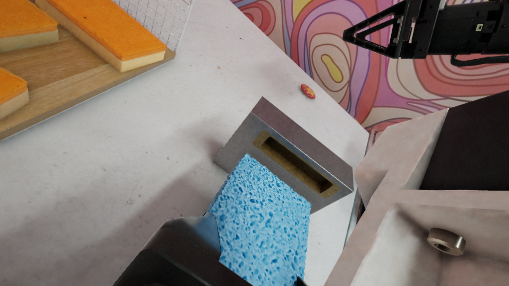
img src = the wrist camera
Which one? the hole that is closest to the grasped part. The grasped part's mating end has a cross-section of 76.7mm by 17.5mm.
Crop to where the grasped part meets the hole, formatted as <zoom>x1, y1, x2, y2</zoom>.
<zoom>160, 36, 410, 286</zoom>
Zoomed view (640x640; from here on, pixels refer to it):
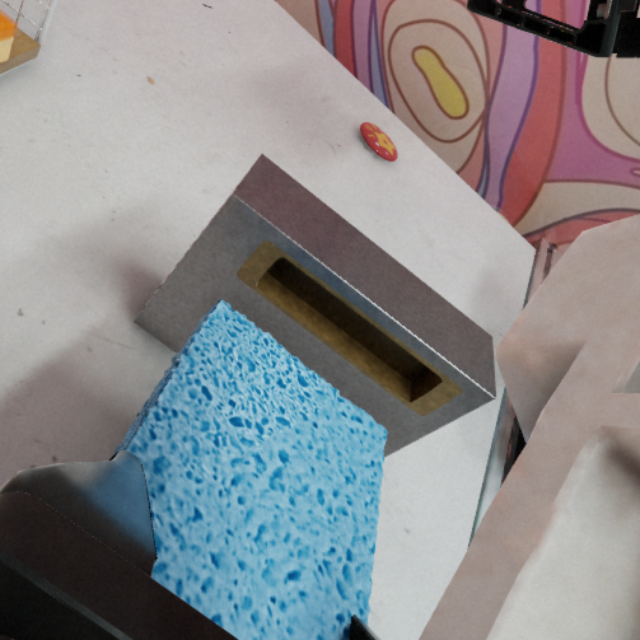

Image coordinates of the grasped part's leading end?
[293, 374]

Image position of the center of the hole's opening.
[349, 332]

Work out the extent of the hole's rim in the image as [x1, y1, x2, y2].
[253, 254, 446, 403]

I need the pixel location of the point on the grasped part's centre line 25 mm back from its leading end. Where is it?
[276, 424]

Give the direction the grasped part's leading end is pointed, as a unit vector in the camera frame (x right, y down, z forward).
[0.29, -0.48, 0.83]

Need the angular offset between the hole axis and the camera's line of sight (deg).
41

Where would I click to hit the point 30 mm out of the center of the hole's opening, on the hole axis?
[334, 390]

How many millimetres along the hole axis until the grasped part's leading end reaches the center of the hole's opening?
22.9 mm

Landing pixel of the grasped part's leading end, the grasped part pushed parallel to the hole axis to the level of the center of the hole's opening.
[307, 333]

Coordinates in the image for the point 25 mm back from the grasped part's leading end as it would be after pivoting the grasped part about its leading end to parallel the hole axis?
[274, 429]

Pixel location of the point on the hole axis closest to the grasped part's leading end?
[338, 375]

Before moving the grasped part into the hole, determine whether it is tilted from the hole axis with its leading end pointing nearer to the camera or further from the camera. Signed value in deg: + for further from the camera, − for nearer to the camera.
6

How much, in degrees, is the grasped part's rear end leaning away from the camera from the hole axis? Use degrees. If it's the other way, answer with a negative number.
-6

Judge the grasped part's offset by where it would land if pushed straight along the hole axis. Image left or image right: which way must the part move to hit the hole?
Image right

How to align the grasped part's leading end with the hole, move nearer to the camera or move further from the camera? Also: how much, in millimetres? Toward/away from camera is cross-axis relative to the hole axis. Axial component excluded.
6.5 mm nearer

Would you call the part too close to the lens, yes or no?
No
